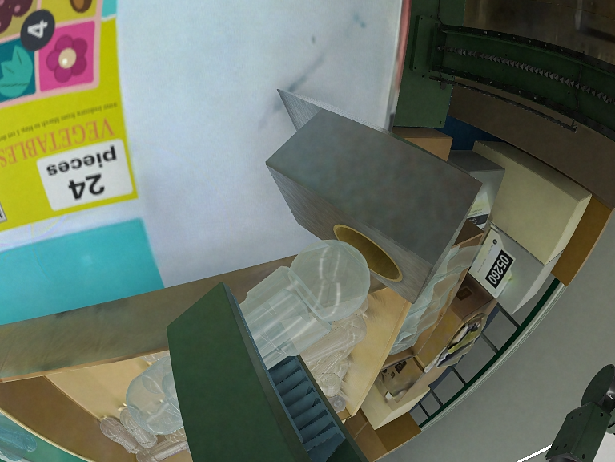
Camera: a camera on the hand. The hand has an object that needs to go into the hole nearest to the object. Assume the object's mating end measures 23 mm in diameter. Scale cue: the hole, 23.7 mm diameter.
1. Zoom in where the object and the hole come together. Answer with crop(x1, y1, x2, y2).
crop(160, 180, 440, 460)
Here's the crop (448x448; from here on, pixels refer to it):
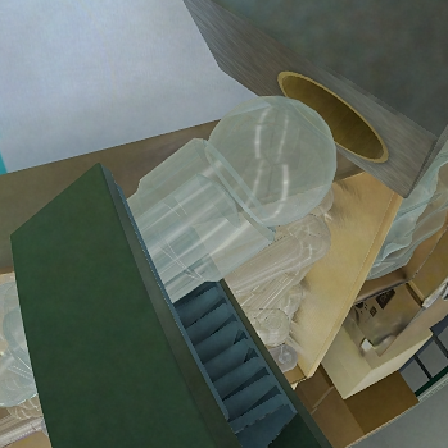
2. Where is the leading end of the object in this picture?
(322, 120)
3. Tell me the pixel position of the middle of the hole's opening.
(331, 119)
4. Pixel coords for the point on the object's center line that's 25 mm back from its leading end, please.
(212, 205)
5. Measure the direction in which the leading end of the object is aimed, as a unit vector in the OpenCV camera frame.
[0.79, -0.62, 0.02]
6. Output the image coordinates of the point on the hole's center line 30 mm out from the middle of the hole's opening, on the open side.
(226, 244)
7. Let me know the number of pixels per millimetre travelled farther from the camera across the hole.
1.5
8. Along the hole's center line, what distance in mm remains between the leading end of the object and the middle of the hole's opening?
2.2 mm
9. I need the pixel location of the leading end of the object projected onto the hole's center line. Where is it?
(324, 128)
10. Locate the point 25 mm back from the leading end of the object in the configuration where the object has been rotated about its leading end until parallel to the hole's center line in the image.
(230, 228)
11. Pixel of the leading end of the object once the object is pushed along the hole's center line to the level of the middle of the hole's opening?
(329, 110)
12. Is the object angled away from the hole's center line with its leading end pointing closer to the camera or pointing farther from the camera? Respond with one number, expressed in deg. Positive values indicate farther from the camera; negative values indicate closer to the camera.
-8.7
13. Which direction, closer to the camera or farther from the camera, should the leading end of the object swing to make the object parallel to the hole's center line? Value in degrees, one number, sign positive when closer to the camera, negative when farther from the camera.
-8.7
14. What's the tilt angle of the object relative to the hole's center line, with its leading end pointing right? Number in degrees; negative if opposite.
12.3
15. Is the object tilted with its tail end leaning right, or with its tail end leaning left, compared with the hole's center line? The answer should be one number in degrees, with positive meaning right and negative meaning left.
-12.3
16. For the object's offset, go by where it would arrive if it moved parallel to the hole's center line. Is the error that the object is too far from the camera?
No
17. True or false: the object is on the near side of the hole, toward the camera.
True
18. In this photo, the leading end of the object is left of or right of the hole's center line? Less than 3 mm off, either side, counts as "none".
none
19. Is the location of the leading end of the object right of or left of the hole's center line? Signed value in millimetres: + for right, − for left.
-1.2
